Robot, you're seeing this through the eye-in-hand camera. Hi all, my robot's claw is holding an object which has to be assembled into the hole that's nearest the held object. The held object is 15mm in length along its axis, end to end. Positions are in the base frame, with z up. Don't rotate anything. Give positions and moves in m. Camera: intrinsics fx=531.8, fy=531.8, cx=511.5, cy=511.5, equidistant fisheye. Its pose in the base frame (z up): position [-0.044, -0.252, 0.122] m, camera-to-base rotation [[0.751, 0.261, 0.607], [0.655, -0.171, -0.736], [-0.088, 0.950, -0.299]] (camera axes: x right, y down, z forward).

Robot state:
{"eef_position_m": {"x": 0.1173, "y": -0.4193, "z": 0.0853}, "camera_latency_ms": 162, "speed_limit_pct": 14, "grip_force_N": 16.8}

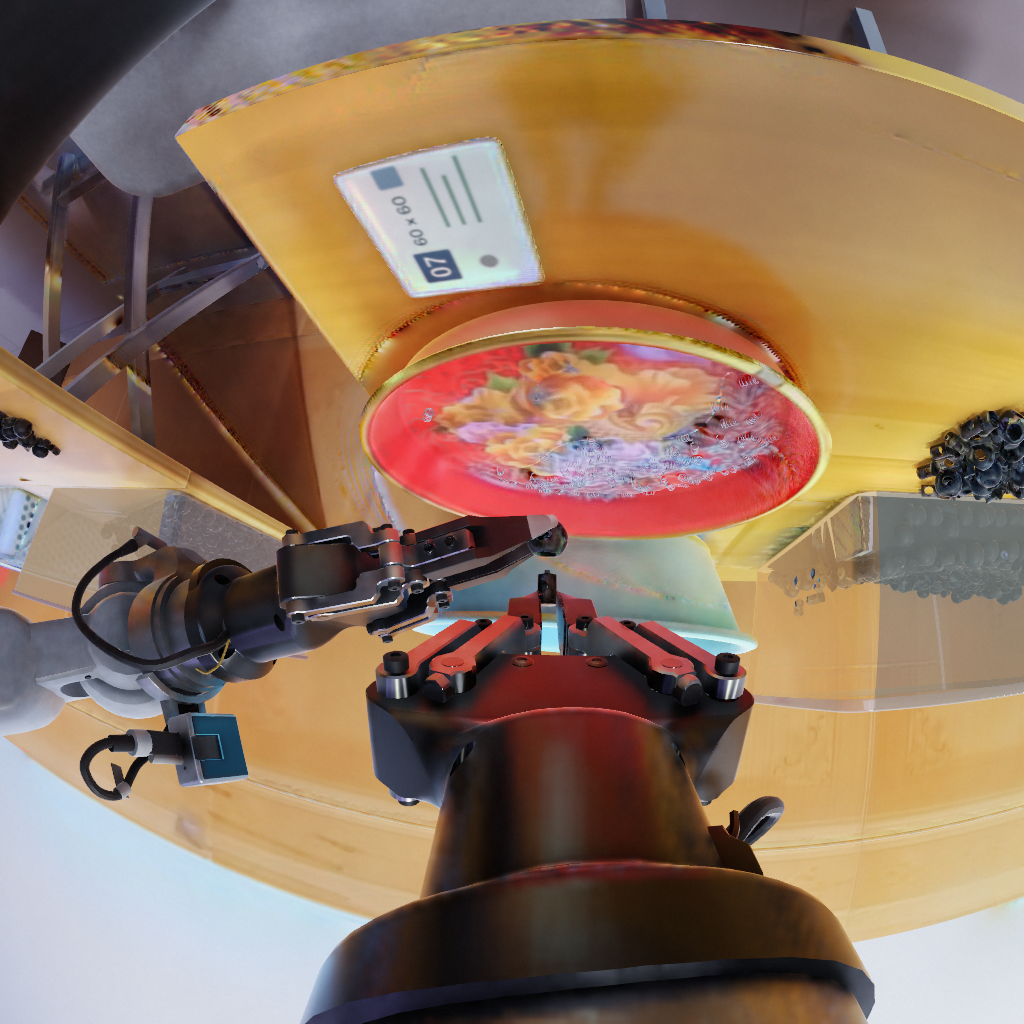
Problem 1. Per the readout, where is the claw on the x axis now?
0.1173 m

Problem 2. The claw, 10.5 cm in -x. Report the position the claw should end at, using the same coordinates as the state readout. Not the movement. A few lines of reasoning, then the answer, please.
Now at {"x": 0.1173, "y": -0.4193, "z": 0.0853}
Move by {"x": -0.1050, "y": 0.0000, "z": 0.0000}
x: 0.1173 - 0.1050 = 0.0123
y: -0.4193 + 0.0000 = -0.4193
z: 0.0853 + 0.0000 = 0.0853
Answer: {"x": 0.0123, "y": -0.4193, "z": 0.0853}
